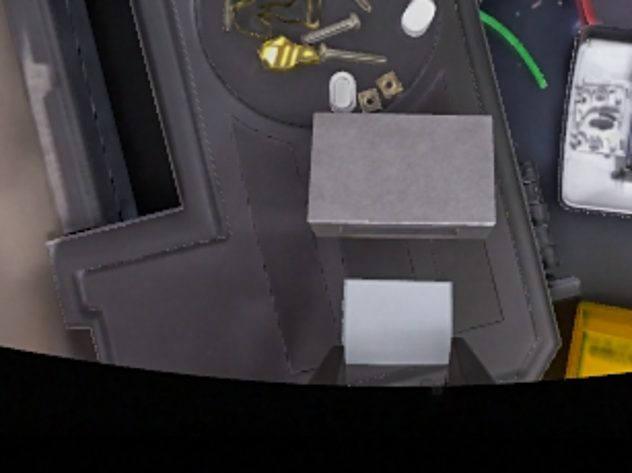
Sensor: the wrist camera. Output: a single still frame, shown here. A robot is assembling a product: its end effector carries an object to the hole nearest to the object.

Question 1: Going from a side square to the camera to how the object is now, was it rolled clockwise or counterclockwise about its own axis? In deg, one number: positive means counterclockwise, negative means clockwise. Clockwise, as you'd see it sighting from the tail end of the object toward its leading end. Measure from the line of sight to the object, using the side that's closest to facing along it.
-7

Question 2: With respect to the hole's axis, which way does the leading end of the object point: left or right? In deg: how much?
left, 1°

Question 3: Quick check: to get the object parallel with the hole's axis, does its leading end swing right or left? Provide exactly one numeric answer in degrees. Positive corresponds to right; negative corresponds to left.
1

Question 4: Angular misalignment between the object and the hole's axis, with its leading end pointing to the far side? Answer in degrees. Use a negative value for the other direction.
0

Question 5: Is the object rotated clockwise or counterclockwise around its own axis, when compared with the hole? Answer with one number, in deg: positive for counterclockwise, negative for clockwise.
-8

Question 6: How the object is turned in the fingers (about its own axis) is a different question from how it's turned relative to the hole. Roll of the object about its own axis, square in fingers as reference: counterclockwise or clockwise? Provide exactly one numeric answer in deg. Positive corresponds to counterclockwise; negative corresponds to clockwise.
-7
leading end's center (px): [398, 281]
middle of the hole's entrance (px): [399, 231]
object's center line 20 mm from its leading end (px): [397, 361]
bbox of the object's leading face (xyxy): [344, 278, 451, 283]
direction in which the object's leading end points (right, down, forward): [0.00, -0.96, 0.26]
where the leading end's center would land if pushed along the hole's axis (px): [399, 226]
